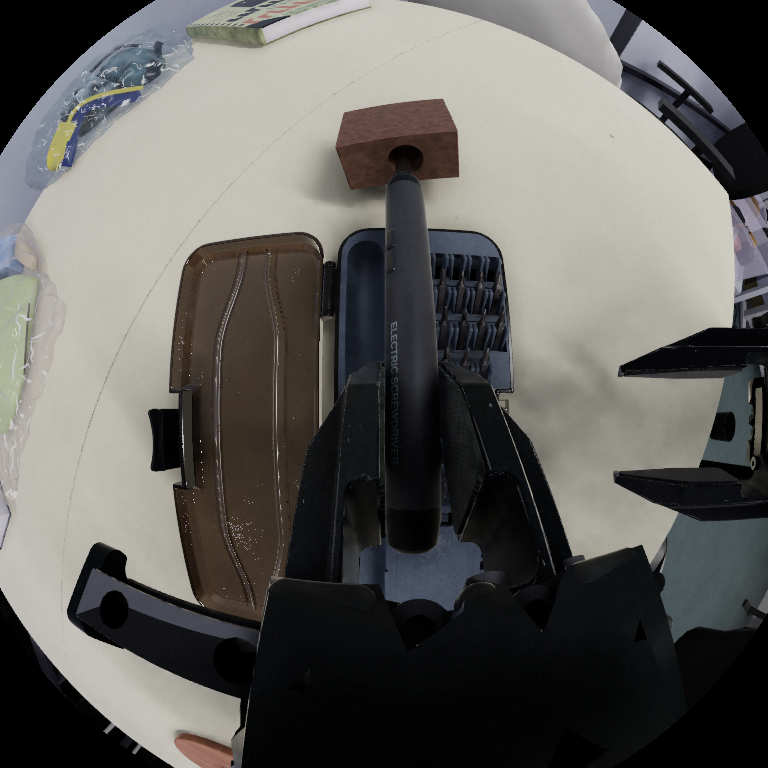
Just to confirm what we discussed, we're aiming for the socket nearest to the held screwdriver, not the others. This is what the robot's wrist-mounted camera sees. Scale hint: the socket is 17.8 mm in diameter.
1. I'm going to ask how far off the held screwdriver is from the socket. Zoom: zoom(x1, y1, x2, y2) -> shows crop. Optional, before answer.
zoom(310, 110, 470, 270)
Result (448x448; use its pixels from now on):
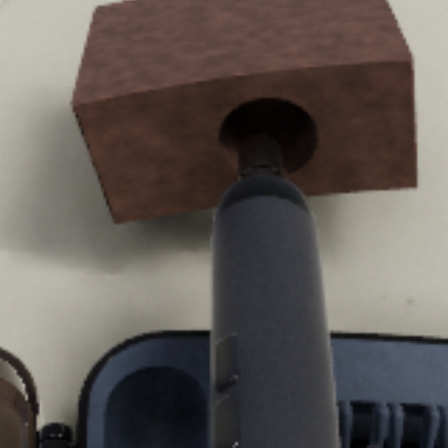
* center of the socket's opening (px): (268, 139)
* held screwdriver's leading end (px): (259, 150)
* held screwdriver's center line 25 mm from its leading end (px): (264, 237)
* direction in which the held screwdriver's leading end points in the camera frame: [0.00, -0.97, 0.25]
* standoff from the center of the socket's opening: 4.8 mm
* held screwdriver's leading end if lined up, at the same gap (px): (269, 152)
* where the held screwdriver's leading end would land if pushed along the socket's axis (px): (257, 136)
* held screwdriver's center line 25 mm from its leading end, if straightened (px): (266, 231)
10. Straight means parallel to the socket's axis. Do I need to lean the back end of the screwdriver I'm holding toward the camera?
Yes.
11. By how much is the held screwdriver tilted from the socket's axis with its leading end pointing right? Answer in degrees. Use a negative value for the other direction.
0.9
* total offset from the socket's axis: 1.9 mm
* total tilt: 3.0°
